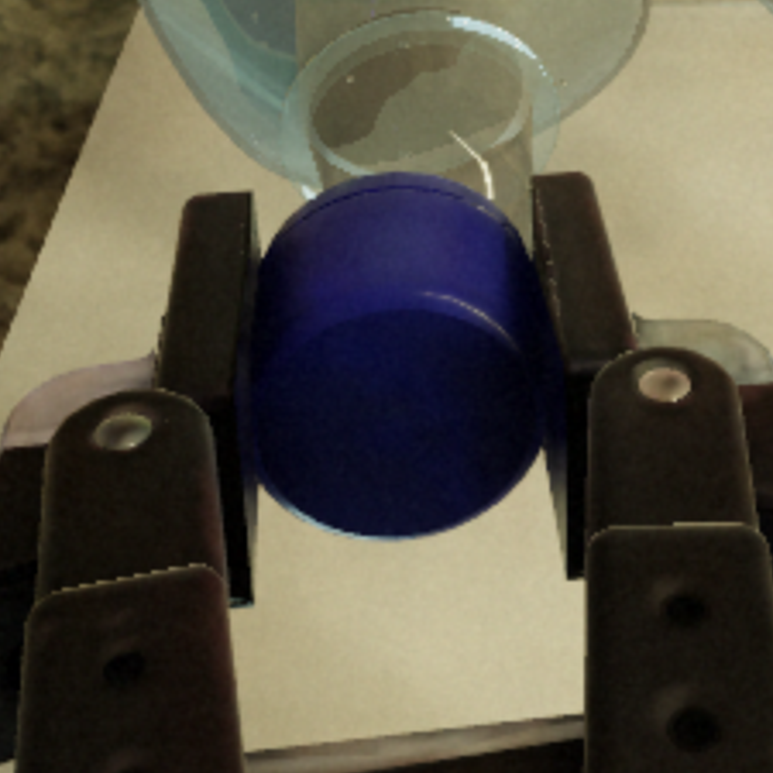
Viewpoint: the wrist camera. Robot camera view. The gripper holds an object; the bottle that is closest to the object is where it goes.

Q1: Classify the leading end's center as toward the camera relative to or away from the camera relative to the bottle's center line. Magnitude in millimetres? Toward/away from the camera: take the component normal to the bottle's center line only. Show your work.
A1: Leading end at (395, 285), bottle at (437, 239)
Gap along the axis ≈ 6.1 mm
Pushed straight on, it lands at (391, 244)
Its miss has a component of 2.3 px toward the camera
Scale that way ≈ 6.86 px/mm
Offset = 2.3 / 6.86 = 0.3 mm
Final answer: 0.3 mm toward
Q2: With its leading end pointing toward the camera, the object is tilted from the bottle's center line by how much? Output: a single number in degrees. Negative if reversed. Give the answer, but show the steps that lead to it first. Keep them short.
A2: If it were straight, the object would be seen about 45° from end-on
It's seen about 35° from end-on
Its back end leans 45 - 35 = 10° toward the camera, so its leading end points away from the camera
Final answer: -10
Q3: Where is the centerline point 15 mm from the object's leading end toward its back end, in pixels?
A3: (397, 379)
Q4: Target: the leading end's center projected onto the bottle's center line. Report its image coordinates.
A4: (442, 280)
